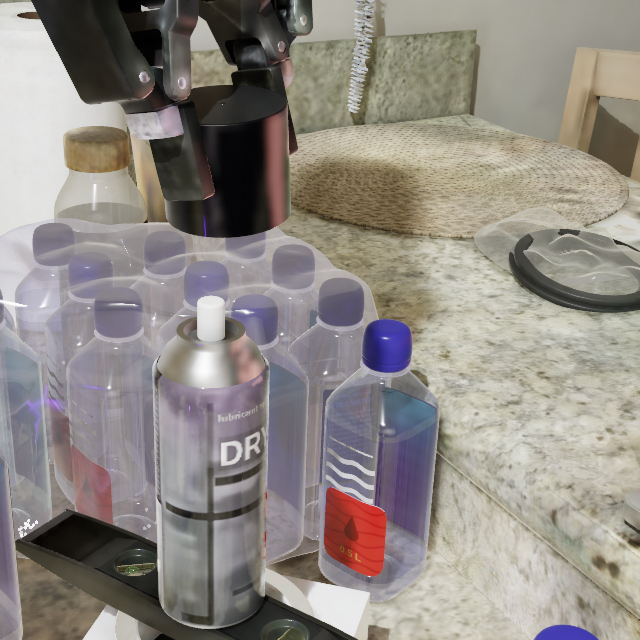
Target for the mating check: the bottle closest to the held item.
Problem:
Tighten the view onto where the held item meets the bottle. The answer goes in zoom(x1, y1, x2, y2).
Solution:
zoom(10, 60, 310, 360)
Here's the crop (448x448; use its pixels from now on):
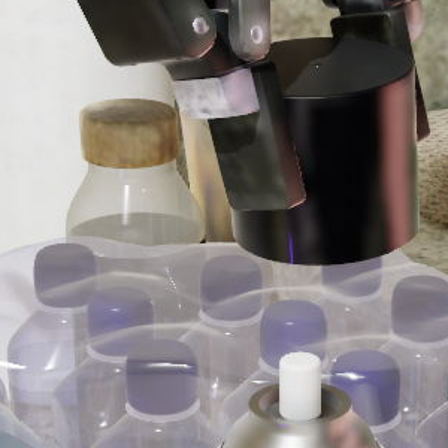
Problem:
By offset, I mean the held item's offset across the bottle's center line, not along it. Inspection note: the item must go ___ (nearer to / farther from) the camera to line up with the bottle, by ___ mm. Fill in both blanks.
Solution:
Farther from, 2.5 mm
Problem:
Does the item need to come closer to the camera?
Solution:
No.
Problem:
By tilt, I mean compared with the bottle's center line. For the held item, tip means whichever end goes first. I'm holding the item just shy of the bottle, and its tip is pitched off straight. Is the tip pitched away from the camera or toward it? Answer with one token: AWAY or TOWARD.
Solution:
AWAY
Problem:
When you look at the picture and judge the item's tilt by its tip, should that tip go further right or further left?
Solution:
The tip should go further left.
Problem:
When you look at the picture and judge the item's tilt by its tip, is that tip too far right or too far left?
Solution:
The tip is too far right.
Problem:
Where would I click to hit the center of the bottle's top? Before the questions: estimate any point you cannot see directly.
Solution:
x=300, y=358
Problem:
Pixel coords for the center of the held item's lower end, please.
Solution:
x=326, y=227
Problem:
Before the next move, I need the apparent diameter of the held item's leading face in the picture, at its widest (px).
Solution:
186 px
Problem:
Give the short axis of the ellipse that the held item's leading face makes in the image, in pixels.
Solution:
73 px
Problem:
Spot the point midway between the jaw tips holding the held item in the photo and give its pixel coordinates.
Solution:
x=334, y=183
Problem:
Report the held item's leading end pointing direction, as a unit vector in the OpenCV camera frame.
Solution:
[0.02, 0.88, 0.48]
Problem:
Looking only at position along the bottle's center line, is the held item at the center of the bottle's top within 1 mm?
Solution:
no
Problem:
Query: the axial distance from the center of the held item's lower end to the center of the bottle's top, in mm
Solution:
40.9 mm
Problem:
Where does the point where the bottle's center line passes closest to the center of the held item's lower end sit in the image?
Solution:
x=299, y=224
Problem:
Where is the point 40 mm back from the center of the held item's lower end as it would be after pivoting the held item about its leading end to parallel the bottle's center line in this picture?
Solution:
x=327, y=85
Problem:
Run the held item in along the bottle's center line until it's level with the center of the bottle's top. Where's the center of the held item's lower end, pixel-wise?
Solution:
x=326, y=362
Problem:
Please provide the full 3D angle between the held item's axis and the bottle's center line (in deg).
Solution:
5°
